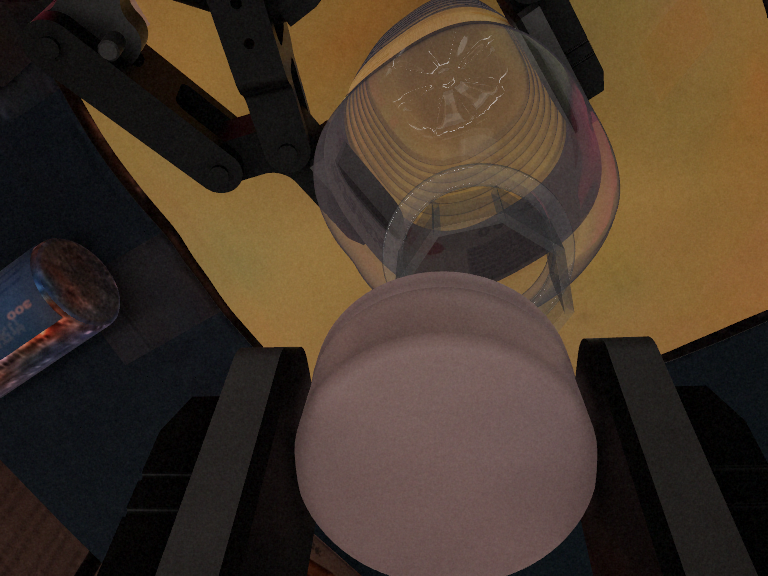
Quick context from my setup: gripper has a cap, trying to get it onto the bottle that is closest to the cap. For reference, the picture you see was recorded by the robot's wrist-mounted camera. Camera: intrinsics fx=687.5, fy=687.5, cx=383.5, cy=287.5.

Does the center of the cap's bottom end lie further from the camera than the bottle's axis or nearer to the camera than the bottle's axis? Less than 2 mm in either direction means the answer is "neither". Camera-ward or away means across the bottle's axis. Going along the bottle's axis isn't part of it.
further
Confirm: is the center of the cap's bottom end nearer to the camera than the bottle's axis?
no
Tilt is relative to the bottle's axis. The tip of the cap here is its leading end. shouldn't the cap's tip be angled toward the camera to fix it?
yes
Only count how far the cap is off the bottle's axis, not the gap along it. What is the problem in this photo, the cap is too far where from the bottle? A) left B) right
A
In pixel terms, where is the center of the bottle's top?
(485, 298)
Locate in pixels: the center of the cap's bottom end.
(441, 389)
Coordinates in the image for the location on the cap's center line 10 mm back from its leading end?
(442, 436)
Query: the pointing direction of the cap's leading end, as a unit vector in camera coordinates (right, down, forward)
[0.06, -0.39, 0.92]
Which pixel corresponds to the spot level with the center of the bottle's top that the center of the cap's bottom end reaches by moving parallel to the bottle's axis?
(439, 320)
